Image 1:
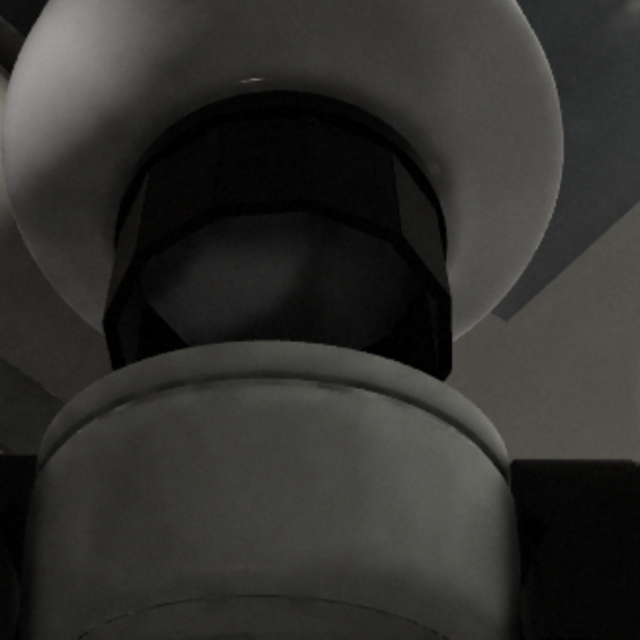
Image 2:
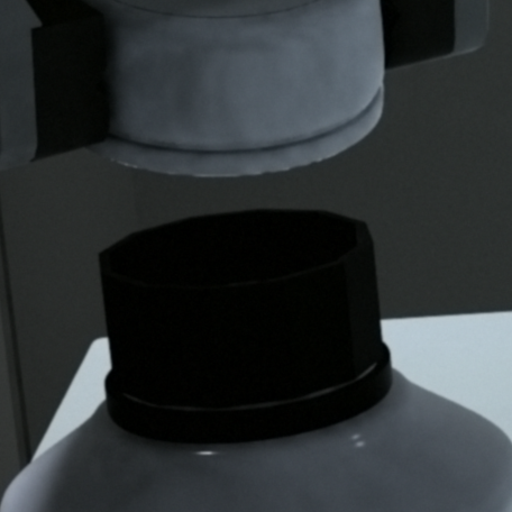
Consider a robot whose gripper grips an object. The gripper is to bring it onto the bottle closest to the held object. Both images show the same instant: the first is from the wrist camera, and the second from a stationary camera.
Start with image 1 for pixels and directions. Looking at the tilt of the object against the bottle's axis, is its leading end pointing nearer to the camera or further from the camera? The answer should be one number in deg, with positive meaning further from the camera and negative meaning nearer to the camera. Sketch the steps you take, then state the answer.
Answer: If it were straight, the object would be seen about 46° from end-on
It's seen about 58° from end-on
Its tail end leans 58 - 46 = 12° further from the camera, so its leading end points nearer to the camera
Answer: -12

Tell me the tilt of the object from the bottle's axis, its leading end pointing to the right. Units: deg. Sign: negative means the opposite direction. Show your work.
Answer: Leading end at (273, 481)
10 mm back along its center line: (271, 588)
If it were straight, that would be at (272, 572)
The difference has a component of 1.1 px to the left
At about 12.49 px/mm, that's 1.1 / 12.49 = 0.1 mm
Its tail end leans asin(0.1 / 10) = 1° that way, so its leading end points to the right
Answer: 1

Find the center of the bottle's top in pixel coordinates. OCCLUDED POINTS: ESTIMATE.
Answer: (279, 346)

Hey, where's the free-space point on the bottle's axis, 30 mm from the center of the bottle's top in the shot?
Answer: (276, 591)

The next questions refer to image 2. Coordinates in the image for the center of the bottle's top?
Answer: (235, 247)

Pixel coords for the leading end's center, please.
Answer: (218, 106)

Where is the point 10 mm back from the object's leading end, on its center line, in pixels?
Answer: (217, 31)

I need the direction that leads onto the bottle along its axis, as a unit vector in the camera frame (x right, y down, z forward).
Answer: [0.08, 0.96, 0.25]

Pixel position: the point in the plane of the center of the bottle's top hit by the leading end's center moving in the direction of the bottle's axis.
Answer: (233, 248)

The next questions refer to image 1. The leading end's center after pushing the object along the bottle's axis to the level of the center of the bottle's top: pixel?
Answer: (276, 347)
